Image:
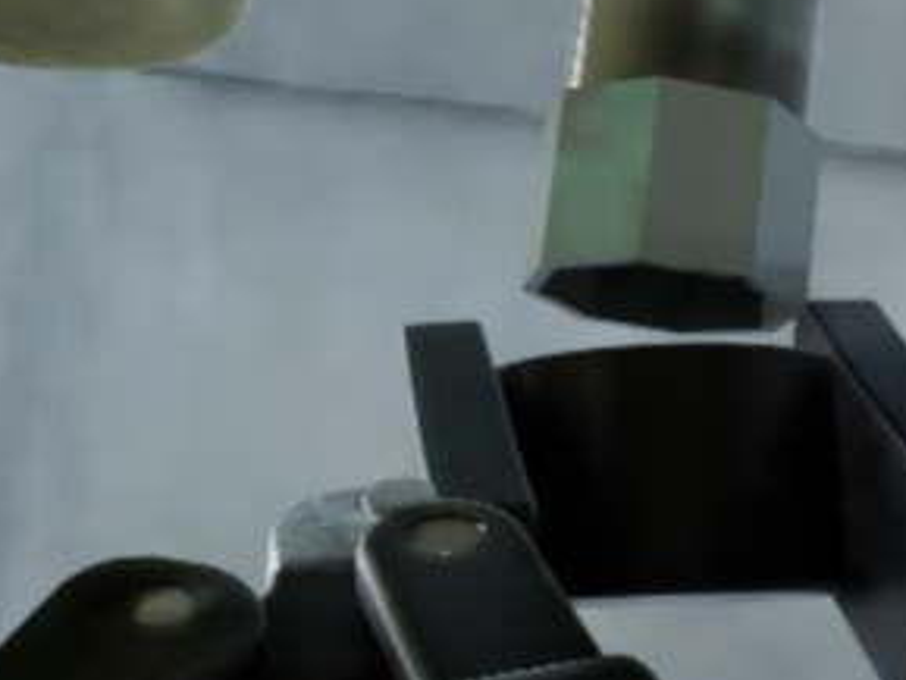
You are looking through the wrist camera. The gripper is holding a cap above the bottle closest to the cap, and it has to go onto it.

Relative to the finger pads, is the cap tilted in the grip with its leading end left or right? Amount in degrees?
right, 1.2°

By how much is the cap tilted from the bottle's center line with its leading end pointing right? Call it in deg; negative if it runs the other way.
-9.4

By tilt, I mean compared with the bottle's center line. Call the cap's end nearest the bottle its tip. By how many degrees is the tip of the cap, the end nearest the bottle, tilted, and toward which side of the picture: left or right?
9.4° to the left

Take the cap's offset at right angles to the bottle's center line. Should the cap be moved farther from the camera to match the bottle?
Yes

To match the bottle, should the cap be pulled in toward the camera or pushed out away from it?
Pushed out

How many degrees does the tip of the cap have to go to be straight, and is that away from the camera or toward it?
4.2°, away from the camera
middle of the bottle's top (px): (660, 301)
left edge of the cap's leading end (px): (476, 378)
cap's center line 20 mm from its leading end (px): (667, 601)
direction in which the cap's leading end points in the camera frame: [-0.04, -0.98, 0.18]
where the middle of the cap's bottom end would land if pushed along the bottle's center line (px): (662, 291)
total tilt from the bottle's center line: 10.3°
